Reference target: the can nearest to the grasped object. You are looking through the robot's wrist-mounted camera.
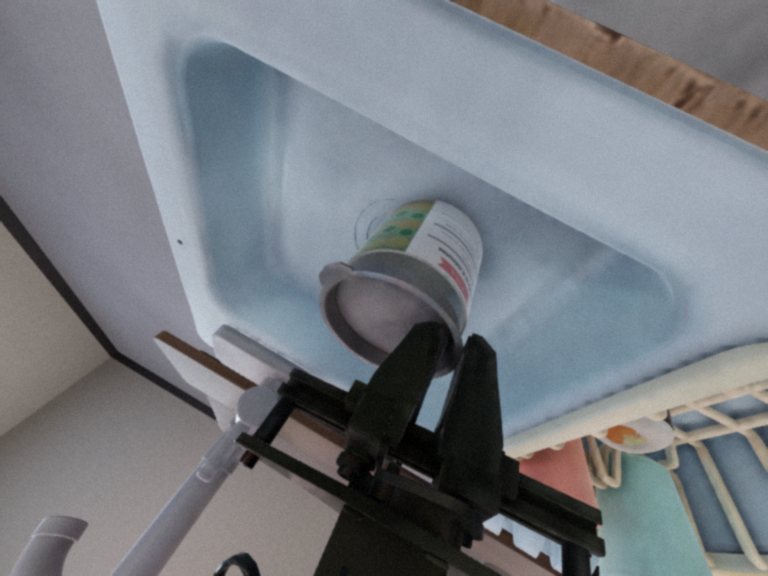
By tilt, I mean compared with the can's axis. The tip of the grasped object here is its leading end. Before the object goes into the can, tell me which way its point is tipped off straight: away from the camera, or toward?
Toward
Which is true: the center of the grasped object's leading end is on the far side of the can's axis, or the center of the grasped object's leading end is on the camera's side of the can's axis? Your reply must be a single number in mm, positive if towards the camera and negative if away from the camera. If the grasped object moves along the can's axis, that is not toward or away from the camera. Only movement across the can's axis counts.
-1
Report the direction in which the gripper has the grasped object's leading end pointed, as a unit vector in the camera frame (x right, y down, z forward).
[0.39, -0.63, 0.67]
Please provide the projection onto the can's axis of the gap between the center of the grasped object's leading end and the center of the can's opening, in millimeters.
5 mm
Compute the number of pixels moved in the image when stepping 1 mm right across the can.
2.1
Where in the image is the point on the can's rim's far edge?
(380, 341)
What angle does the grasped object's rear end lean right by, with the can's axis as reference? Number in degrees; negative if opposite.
0.0
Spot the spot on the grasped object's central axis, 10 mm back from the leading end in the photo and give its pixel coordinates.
(385, 332)
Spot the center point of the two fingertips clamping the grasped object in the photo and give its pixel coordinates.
(453, 349)
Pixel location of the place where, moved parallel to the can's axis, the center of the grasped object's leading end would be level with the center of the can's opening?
(397, 309)
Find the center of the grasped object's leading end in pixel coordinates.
(394, 315)
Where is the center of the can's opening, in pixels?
(397, 307)
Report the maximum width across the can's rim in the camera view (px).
131 px
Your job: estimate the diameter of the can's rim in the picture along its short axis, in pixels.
91 px
